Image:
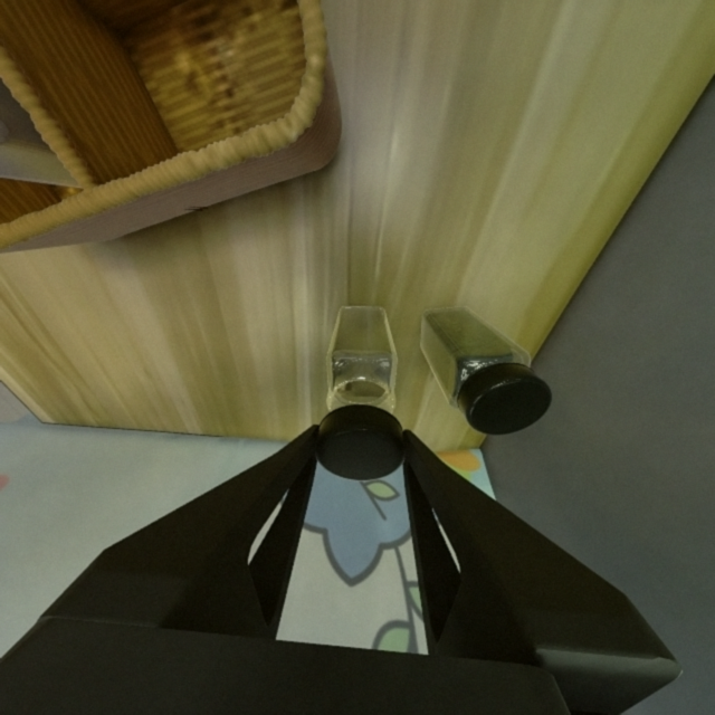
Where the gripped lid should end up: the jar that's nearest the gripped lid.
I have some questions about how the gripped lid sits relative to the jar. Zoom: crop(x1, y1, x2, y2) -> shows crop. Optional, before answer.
crop(290, 360, 430, 500)
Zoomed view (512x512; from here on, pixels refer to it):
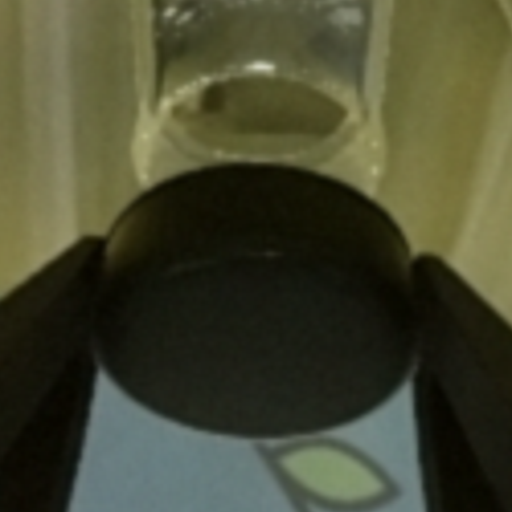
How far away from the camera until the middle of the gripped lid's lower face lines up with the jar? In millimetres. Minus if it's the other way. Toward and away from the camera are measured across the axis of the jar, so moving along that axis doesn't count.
-10
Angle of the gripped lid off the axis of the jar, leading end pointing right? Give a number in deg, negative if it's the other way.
1
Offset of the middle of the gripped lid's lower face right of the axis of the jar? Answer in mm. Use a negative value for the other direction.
0
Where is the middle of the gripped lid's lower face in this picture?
(256, 270)
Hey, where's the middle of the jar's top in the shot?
(258, 163)
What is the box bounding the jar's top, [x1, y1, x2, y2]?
[130, 60, 388, 249]
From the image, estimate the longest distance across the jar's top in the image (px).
257
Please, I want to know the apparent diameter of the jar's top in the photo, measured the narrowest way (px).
187
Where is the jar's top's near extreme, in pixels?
(260, 60)
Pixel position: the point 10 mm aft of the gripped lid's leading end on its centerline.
(254, 334)
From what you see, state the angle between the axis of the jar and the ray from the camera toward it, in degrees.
44
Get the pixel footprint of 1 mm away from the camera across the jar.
5.0
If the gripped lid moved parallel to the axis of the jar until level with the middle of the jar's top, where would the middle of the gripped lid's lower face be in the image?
(257, 210)
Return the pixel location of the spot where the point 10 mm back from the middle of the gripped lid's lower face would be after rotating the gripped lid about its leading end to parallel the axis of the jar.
(256, 333)
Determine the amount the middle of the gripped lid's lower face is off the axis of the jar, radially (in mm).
10
